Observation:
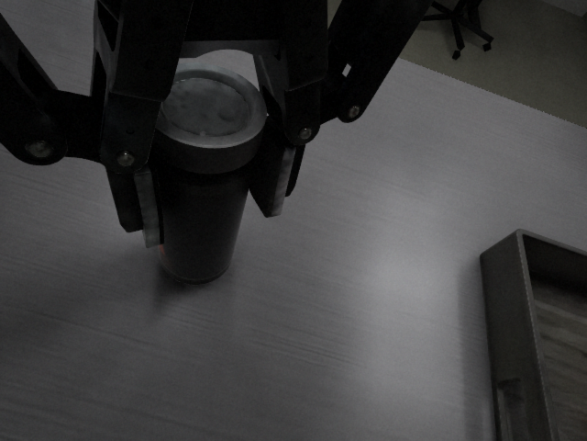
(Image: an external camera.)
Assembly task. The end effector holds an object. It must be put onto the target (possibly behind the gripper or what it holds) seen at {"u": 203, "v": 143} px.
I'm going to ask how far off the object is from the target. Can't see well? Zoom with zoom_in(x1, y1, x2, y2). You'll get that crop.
zoom_in(100, 30, 320, 250)
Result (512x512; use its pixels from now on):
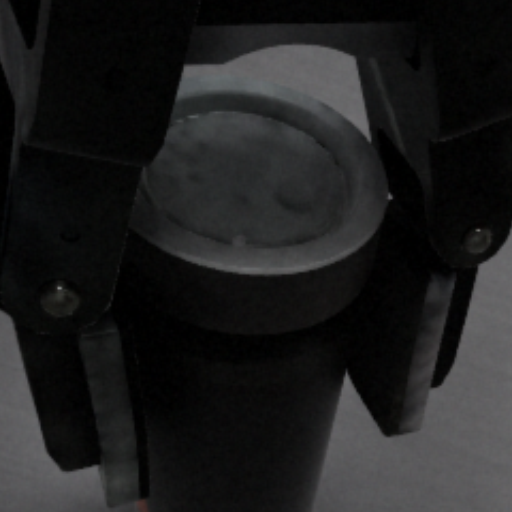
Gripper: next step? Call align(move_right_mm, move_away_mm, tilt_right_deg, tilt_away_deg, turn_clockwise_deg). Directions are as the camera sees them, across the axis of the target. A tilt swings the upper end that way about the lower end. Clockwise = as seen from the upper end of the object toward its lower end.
align(-0.1, -0.3, 0, -1, 0)
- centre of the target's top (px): [241, 263]
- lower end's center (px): [243, 232]
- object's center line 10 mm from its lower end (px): [247, 181]
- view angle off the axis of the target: 43.3°
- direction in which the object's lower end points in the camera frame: [-0.25, 0.54, 0.80]
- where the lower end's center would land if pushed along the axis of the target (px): [241, 261]
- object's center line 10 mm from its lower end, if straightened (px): [247, 181]
